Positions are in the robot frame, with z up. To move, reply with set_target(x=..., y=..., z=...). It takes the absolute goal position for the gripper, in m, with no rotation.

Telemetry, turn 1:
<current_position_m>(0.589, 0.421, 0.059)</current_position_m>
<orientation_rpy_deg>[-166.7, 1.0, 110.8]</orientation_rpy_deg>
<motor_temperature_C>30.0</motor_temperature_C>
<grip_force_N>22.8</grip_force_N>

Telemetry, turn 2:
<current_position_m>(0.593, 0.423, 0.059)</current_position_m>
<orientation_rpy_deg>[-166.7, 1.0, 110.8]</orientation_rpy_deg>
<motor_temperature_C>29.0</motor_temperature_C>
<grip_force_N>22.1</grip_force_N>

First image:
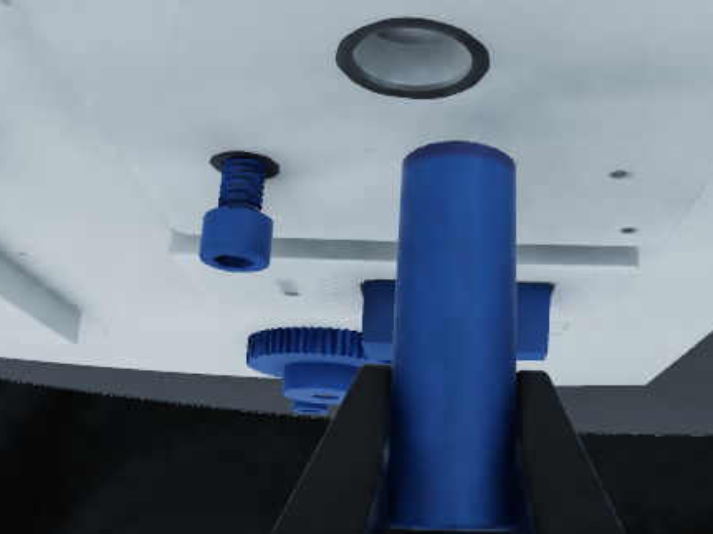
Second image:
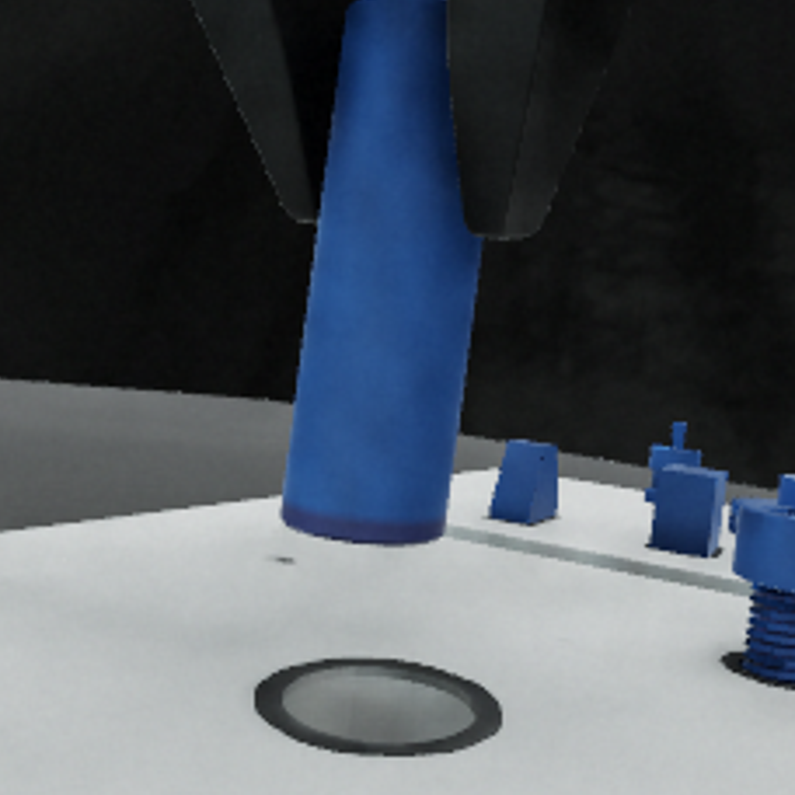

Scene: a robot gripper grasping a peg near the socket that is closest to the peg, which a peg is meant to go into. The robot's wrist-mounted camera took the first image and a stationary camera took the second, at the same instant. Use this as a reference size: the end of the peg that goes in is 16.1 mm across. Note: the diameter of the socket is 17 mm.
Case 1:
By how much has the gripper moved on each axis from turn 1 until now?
(0.004, 0.002, 0.000)

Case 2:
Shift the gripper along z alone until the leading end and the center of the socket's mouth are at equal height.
set_target(x=0.593, y=0.423, z=0.046)

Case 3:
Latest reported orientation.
[-166.7, 1.0, 110.8]
